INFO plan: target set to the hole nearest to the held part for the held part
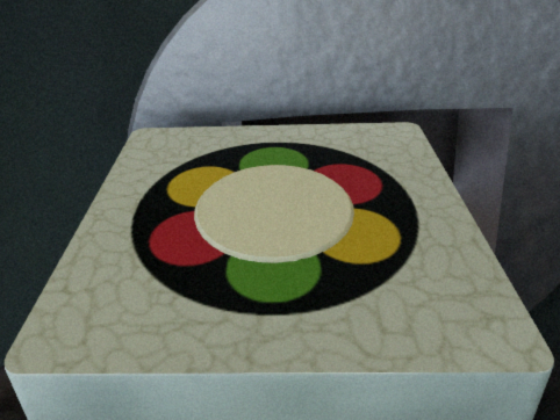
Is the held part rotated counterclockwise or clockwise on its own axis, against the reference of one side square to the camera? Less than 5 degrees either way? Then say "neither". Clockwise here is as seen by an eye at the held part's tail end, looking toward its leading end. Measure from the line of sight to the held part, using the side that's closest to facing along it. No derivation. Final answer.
neither
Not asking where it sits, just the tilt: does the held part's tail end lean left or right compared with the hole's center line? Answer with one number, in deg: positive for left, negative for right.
-1
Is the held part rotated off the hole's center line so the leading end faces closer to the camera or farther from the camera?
Closer
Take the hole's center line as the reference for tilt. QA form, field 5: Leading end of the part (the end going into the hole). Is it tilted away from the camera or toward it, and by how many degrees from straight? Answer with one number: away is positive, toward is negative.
-7°
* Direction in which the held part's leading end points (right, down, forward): [0.02, -0.48, 0.88]
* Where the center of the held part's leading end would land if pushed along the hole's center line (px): (276, 175)
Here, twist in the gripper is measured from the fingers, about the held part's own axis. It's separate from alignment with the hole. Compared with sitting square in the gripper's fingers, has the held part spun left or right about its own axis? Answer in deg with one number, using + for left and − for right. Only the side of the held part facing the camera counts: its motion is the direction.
-1
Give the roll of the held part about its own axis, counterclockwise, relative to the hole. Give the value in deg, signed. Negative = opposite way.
-3
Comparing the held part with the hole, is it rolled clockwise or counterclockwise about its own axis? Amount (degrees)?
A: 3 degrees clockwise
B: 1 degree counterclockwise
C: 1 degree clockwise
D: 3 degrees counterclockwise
A
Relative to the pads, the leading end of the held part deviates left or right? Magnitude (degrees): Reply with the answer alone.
Left, 1 degree
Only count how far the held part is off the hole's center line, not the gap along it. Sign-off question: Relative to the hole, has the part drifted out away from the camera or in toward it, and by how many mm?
In toward the camera, 4 mm
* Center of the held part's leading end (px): (275, 190)
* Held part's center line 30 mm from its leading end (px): (276, 377)
